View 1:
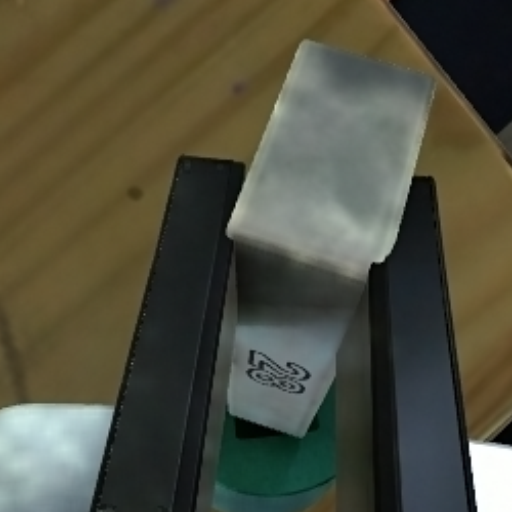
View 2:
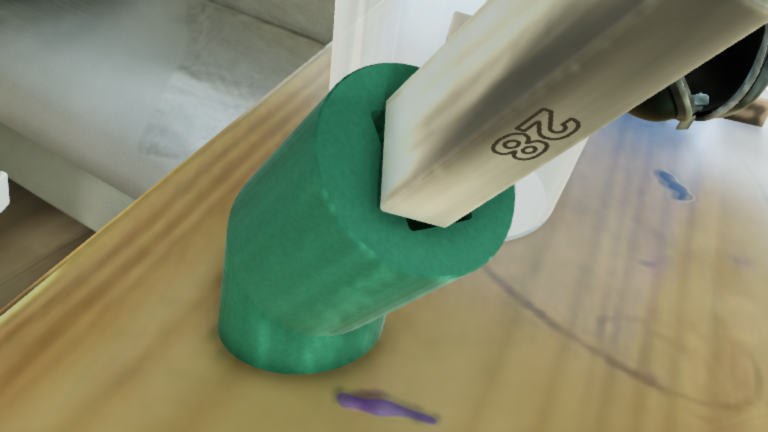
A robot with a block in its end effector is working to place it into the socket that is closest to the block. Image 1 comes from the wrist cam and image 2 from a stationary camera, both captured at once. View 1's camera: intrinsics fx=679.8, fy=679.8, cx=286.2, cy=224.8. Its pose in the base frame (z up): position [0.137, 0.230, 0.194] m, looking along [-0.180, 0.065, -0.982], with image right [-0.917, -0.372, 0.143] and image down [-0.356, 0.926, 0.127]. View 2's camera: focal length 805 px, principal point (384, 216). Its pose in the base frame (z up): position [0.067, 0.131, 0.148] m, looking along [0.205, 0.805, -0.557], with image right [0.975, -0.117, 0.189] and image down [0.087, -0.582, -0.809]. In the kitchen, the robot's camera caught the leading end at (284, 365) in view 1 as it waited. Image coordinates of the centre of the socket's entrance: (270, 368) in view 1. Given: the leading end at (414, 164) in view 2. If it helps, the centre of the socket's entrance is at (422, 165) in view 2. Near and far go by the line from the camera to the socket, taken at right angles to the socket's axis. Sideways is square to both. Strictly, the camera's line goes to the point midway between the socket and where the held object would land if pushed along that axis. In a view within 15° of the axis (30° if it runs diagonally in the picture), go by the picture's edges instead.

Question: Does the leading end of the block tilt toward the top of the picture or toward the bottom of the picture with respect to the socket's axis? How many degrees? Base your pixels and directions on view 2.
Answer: 1.0 degrees down

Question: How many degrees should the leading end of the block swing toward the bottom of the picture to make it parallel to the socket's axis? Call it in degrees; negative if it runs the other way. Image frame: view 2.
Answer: -1.0

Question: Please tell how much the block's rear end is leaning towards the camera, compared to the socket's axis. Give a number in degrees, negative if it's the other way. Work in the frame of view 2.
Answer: -0.1

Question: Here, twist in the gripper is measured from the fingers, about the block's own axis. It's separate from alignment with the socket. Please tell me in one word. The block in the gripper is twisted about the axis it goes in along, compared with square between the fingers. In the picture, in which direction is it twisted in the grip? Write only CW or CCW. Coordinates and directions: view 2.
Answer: CW

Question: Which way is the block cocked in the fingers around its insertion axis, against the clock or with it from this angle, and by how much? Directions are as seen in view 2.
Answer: With the clock, 12.5°

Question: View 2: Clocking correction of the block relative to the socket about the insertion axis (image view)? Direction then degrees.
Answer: CCW 24.2 deg

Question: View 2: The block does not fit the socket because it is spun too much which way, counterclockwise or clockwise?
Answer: clockwise

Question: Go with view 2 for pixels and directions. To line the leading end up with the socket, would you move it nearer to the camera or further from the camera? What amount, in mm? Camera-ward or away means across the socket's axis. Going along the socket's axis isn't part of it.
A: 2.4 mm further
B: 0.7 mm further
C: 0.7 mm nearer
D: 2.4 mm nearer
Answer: A

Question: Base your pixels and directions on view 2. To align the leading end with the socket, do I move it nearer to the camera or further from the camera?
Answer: further

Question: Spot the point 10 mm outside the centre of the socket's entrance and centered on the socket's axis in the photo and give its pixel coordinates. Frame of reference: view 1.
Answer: (273, 352)

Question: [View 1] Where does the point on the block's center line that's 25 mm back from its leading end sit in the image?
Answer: (295, 322)

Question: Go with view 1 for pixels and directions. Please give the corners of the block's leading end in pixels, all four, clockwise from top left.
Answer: (267, 297), (337, 319), (303, 439), (227, 414)

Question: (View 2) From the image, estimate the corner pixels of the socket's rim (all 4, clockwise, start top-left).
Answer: (369, 111), (432, 104), (473, 219), (410, 232)

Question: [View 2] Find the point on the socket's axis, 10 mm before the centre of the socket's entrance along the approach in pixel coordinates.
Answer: (449, 145)

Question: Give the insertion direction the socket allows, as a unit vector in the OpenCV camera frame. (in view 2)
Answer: [-0.48, 0.33, 0.81]

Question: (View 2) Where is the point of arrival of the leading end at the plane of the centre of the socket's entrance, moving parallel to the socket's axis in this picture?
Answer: (411, 166)

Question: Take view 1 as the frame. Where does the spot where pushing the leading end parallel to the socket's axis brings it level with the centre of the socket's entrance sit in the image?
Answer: (284, 367)
